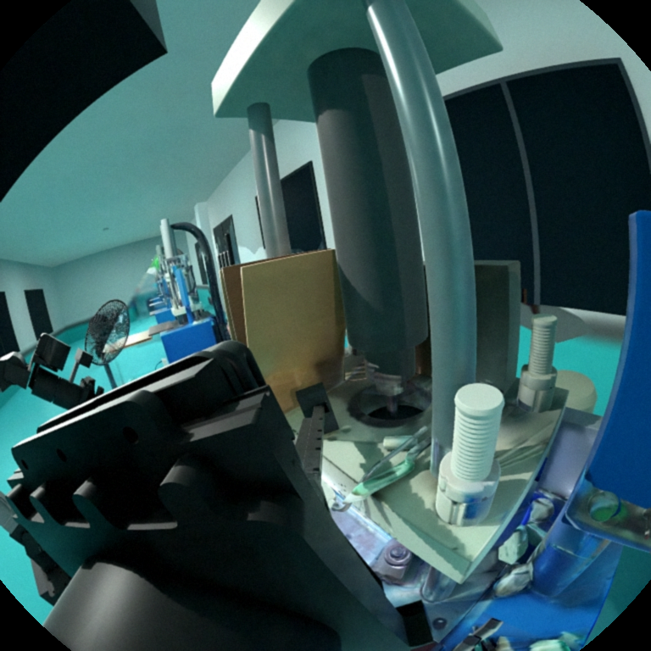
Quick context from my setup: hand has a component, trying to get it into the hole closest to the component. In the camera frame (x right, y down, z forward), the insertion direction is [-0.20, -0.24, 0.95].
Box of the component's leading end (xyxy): [314, 405, 324, 416]
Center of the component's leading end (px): (319, 410)

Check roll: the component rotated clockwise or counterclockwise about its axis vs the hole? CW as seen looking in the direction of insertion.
Clockwise
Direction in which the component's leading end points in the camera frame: [0.01, 0.02, 1.00]
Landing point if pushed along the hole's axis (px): (318, 407)

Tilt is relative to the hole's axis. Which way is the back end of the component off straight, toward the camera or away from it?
Toward the camera, by 18°.

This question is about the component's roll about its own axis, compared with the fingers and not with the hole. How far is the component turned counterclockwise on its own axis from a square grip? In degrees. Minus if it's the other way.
-18
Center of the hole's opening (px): (322, 408)

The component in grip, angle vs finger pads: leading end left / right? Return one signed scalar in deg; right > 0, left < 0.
-2

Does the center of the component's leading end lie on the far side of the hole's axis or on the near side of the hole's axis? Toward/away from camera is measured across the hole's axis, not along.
Near side
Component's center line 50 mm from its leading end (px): (317, 423)

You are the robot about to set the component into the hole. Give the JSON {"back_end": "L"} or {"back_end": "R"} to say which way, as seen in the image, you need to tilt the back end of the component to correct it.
{"back_end": "R"}

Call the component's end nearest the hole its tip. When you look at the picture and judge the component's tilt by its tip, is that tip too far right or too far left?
The tip is too far right.
